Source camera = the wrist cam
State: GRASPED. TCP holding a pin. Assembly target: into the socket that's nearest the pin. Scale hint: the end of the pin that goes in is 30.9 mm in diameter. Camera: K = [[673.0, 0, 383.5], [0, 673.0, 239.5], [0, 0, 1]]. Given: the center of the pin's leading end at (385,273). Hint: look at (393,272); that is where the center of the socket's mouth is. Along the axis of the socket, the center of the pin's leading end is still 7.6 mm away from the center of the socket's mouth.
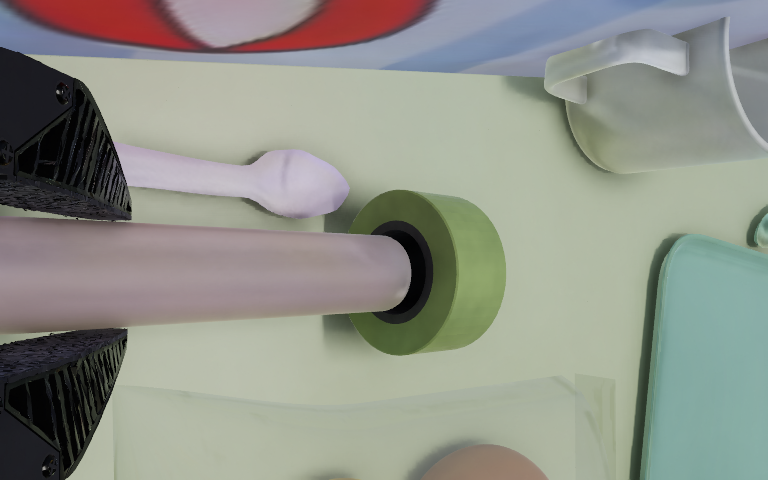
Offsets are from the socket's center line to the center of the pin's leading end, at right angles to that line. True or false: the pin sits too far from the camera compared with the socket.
False

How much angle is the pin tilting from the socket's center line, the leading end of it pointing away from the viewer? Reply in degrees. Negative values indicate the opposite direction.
+1

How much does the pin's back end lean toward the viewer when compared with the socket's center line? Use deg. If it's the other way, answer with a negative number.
+1

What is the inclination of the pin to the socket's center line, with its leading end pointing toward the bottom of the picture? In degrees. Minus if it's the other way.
0
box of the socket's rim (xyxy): [364, 229, 425, 314]
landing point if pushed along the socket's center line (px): (398,273)
